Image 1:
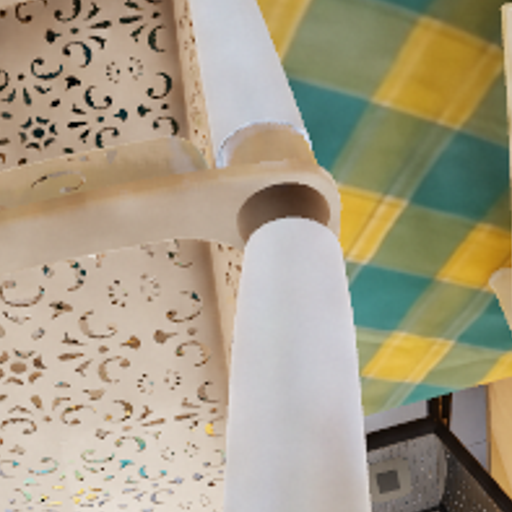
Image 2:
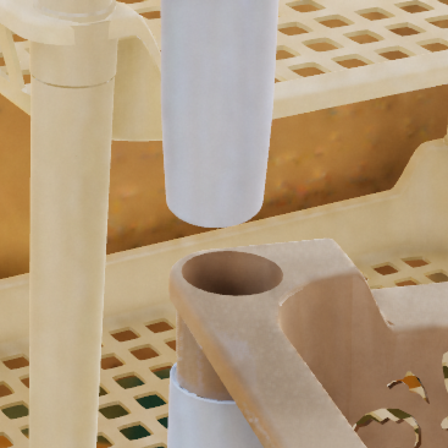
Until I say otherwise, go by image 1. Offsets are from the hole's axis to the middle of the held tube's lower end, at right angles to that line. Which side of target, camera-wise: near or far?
Near.
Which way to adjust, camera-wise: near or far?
Far.
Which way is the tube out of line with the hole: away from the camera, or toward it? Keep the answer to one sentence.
It is out of line toward the camera.
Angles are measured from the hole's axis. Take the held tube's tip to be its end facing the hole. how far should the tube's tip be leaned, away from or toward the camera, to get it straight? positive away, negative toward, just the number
-6°
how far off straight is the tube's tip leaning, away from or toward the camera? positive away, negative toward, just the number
+6°
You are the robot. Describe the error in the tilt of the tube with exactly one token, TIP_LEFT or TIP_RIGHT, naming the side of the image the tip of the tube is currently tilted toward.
TIP_RIGHT
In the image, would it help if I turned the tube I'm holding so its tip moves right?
No
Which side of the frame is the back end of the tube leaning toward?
Left
